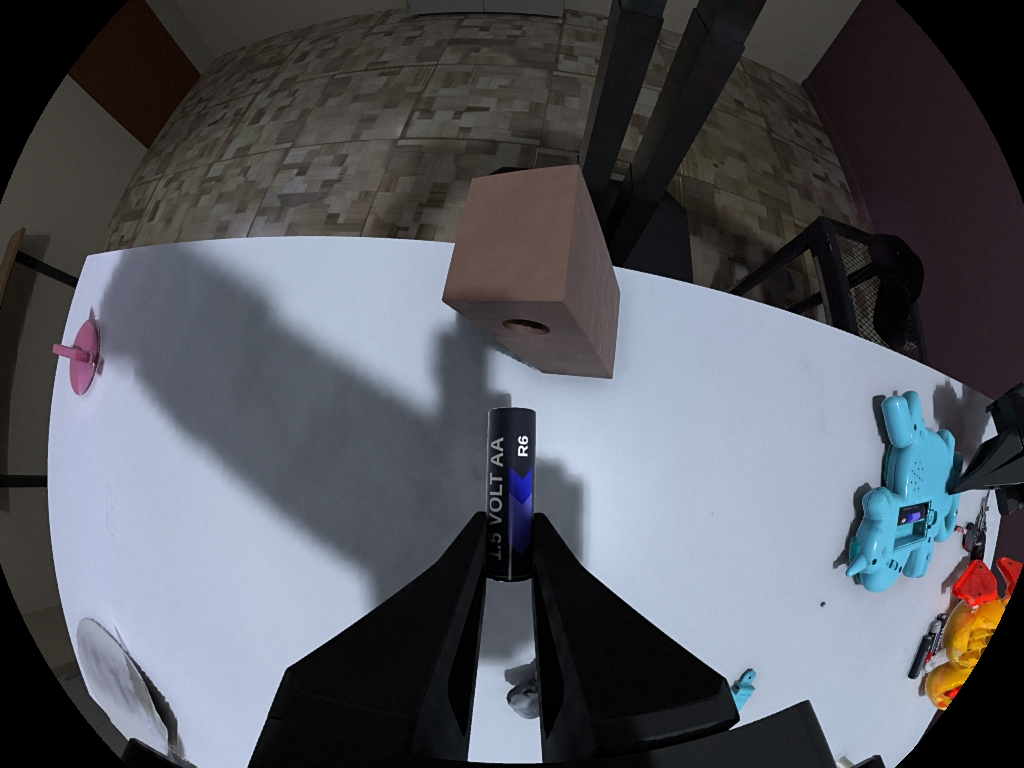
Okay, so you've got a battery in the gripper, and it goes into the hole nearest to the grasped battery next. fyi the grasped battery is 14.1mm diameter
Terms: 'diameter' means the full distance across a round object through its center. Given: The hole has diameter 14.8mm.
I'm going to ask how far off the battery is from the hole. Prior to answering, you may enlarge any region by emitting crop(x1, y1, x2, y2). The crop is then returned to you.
crop(310, 260, 630, 580)
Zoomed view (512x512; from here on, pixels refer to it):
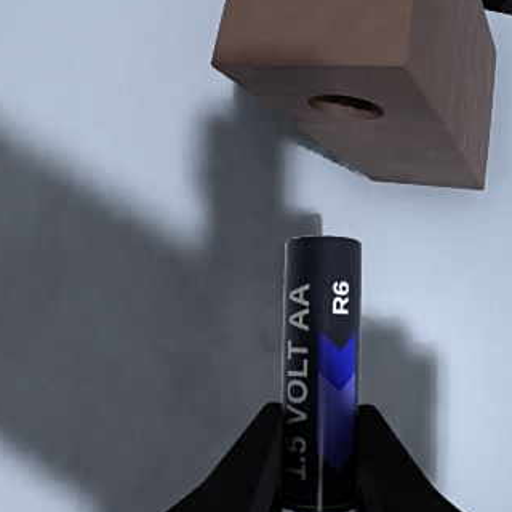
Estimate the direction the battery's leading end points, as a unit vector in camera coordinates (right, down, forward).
[0.02, -0.97, 0.24]
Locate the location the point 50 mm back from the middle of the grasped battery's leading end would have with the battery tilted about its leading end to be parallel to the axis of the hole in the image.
(282, 498)
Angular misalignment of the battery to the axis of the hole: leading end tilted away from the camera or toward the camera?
Away
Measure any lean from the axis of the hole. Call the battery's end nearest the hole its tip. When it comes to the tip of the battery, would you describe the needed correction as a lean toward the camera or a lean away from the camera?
Toward
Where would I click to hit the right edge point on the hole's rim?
(384, 114)
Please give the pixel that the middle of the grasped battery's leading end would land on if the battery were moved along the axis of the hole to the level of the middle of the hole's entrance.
(344, 108)
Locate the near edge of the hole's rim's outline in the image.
(347, 96)
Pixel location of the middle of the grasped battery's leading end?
(323, 240)
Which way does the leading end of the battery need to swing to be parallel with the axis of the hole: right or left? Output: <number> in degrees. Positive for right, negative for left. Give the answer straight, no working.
8
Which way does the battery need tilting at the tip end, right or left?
Right
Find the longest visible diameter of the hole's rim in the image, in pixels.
77 px
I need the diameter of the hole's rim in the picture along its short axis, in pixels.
23 px
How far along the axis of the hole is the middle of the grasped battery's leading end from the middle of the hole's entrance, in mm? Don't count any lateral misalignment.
25.7 mm
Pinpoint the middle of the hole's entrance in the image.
(345, 108)
